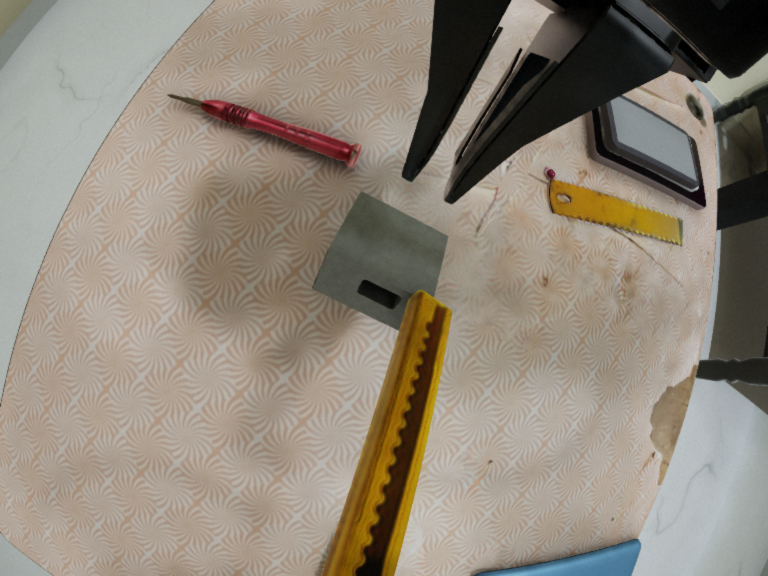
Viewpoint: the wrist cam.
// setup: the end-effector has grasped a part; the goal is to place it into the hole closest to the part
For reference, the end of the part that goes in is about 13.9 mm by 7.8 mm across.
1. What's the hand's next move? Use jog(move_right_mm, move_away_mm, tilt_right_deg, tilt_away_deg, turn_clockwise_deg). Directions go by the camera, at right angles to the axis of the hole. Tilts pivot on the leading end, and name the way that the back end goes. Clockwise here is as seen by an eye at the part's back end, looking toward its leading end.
jog(-17.4, 5.3, 0, 5, -10)
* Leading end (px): (430, 304)
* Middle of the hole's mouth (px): (378, 294)
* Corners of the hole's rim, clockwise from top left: (363, 278), (403, 297), (393, 310), (355, 292)
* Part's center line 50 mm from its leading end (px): (395, 444)
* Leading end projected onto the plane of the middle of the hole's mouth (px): (431, 300)
